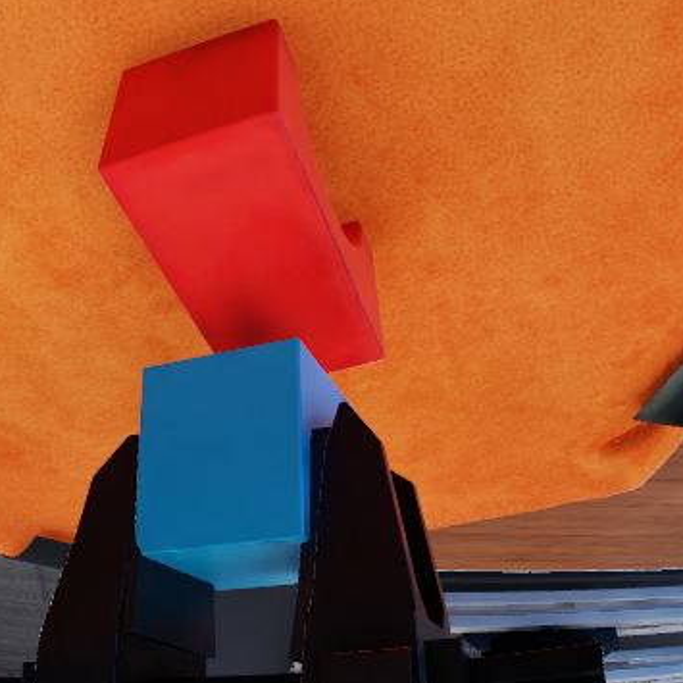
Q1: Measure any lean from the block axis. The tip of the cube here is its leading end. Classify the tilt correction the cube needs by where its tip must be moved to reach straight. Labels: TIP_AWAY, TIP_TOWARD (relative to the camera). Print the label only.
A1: TIP_AWAY
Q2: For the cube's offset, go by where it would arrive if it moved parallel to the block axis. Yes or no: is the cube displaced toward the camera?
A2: No
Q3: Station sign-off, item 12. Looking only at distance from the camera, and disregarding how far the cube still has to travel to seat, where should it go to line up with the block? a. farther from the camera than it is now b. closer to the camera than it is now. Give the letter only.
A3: b
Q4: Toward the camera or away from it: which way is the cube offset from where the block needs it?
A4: Away
